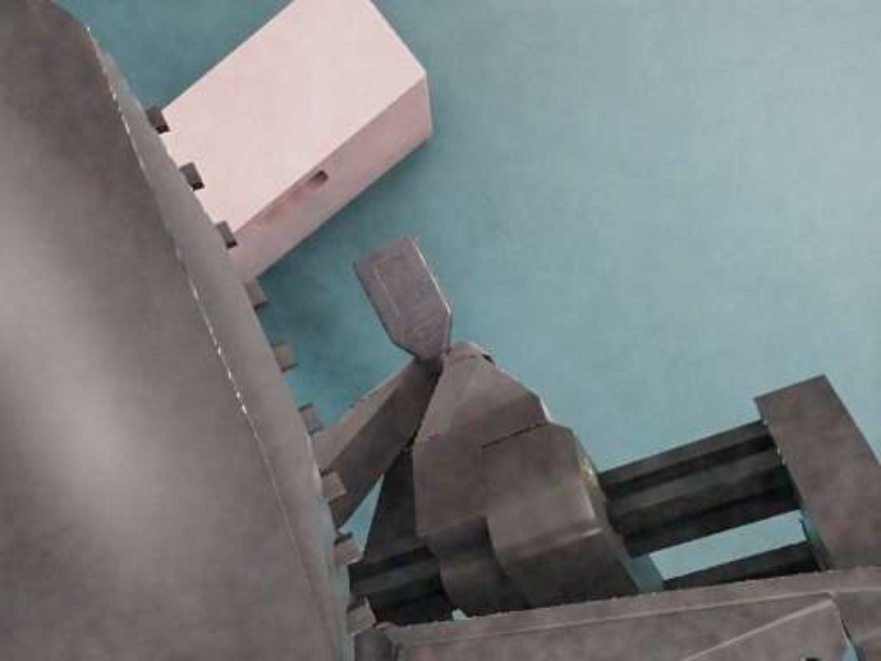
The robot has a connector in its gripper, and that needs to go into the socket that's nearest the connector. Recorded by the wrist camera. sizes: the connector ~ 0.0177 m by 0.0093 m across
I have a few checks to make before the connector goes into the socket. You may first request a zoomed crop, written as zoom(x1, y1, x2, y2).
zoom(190, 90, 540, 440)
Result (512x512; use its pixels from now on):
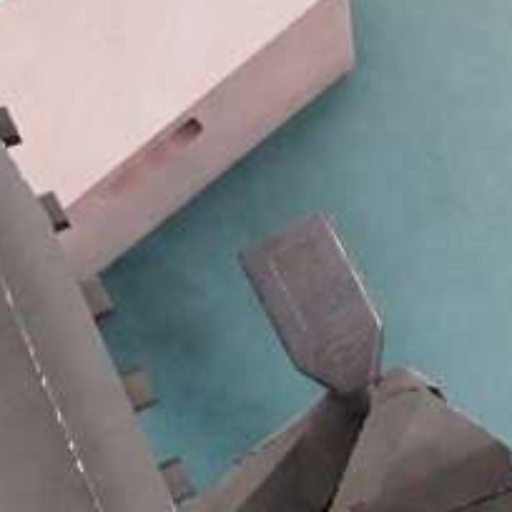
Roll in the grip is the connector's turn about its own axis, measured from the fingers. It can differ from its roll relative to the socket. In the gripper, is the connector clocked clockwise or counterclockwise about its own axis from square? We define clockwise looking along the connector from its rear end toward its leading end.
Clockwise
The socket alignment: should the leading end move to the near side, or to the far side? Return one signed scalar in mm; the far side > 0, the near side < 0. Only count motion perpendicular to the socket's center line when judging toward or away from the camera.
-4
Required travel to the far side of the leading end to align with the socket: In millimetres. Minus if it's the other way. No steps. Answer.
-4
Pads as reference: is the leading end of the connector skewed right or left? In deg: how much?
4° left
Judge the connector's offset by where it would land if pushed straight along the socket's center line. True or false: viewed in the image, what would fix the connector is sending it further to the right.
False
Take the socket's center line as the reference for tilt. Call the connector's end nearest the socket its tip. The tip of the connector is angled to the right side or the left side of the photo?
It is angled to the right side.
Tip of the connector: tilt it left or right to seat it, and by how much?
Left by 11°
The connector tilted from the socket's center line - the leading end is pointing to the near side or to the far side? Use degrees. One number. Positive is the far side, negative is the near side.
-1
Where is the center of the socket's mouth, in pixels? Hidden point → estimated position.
(149, 163)
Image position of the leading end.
(281, 230)
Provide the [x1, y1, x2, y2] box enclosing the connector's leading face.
[234, 205, 326, 254]
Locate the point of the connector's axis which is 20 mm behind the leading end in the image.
(333, 332)
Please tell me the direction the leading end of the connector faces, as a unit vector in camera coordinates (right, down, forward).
[-0.46, -0.89, -0.04]
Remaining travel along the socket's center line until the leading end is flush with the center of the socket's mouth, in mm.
22 mm
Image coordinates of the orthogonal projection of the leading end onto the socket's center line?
(232, 266)
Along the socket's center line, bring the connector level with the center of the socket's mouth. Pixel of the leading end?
(200, 129)
